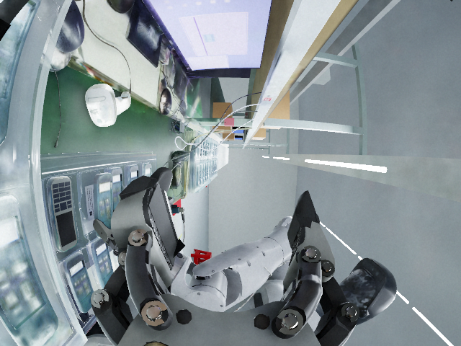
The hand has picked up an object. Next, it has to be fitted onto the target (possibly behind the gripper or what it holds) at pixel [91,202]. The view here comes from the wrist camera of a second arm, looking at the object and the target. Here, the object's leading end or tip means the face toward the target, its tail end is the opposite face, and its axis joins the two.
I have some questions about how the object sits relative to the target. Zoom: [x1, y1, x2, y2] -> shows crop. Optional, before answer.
[40, 150, 140, 250]
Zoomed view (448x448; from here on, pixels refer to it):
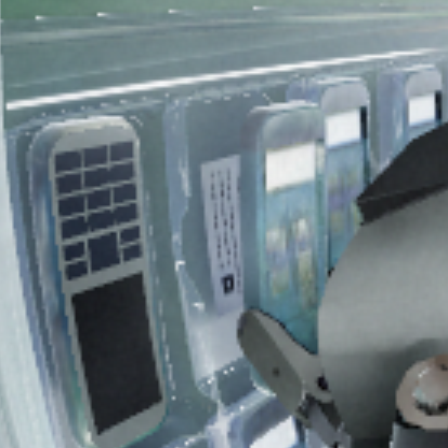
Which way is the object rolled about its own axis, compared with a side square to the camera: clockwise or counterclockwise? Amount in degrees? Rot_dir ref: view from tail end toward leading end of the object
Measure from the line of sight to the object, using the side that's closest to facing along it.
21 degrees counterclockwise
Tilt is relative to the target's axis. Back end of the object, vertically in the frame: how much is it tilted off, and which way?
4°, down
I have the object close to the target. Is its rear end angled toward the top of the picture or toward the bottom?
Bottom
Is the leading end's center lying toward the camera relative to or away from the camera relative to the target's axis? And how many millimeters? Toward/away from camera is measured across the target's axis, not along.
Hard to tell from this view: probably between 9 mm toward and 2 mm away. A closer look or another angle would help.
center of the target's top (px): [230, 234]
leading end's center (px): [275, 246]
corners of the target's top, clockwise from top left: [200, 163], [246, 151], [260, 297], [217, 318]
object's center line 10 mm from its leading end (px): [292, 250]
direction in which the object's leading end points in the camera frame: [-0.99, -0.11, 0.04]
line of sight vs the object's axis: 53 degrees
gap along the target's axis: 32 mm
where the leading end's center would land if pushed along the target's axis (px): [224, 239]
